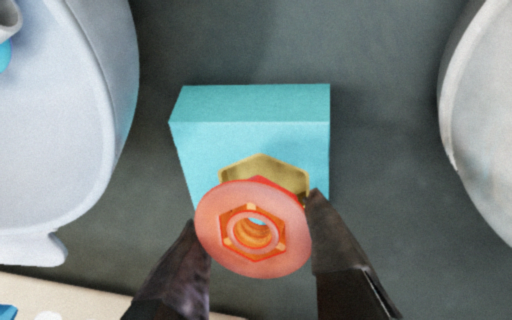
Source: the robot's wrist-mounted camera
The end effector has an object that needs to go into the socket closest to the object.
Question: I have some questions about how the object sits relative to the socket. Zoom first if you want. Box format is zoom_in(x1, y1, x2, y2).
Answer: zoom_in(170, 90, 390, 310)
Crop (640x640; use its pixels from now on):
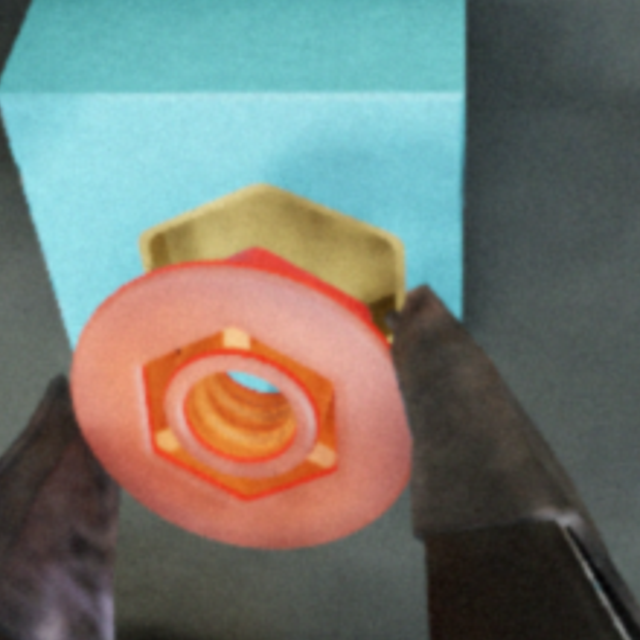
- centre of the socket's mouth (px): (274, 287)
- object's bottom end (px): (264, 348)
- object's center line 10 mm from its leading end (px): (244, 405)
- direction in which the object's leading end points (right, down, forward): [0.22, -0.50, 0.84]
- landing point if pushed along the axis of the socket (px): (280, 235)
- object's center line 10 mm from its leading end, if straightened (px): (254, 423)
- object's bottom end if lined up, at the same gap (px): (258, 400)

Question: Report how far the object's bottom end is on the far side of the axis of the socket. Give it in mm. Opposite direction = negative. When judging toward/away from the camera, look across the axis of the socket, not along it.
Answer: -9.4

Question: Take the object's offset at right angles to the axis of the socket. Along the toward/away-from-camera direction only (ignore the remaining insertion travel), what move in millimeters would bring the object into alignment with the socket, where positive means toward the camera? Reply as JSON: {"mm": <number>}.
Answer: {"mm": -9.4}

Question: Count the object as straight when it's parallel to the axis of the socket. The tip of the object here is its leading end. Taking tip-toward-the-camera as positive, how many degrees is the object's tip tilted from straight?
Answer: -13 degrees

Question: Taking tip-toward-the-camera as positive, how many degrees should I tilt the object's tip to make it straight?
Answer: 13 degrees

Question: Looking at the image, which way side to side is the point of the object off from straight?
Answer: Right
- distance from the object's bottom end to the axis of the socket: 9.4 mm
